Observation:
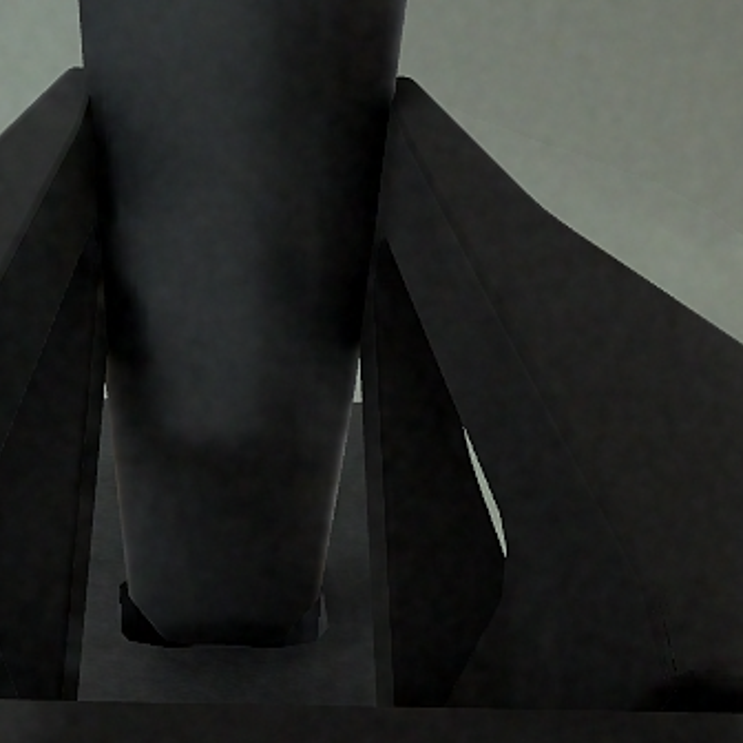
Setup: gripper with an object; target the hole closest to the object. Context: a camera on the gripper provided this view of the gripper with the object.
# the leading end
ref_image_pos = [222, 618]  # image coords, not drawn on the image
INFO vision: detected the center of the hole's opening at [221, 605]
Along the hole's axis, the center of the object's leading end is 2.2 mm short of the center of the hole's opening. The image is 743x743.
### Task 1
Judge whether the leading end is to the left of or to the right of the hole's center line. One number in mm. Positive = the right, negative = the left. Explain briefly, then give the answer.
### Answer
Leading end at [222, 618], hole at [221, 605]
Gap along the axis ≈ 2.2 mm
Pushed straight in, it lands at [222, 631]
Its miss has a component of 1.3 px to the right
Scale that way ≈ 7.12 px/mm
Offset = 1.3 / 7.12 = 0.2 mm
=> 0.2
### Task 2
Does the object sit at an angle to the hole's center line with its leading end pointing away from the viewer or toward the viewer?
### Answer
Away
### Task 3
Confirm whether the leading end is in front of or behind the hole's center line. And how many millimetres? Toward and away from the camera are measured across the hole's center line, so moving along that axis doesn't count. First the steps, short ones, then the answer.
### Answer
Leading end at [222, 618], hole at [221, 605]
Gap along the axis ≈ 2.2 mm
Pushed straight in, it lands at [222, 631]
Its miss has a component of 25.5 px toward the viewer
Scale that way ≈ 4.16 px/mm
Offset = 25.5 / 4.16 = 6.1 mm
=> 6.1 mm in front
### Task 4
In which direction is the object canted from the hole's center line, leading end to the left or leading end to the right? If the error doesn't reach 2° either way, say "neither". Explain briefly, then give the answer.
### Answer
Leading end at [222, 618]
50 mm back along its center line: [234, 279]
If it were straight, that would be at [229, 243]
The difference has a component of 5.3 px to the right
At about 9.52 px/mm, that's 5.3 / 9.52 = 0.6 mm
Its rear end leans asin(0.6 / 50) = 1° that way, so its leading end points to the left
=> neither
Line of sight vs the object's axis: 44°
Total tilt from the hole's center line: 11°
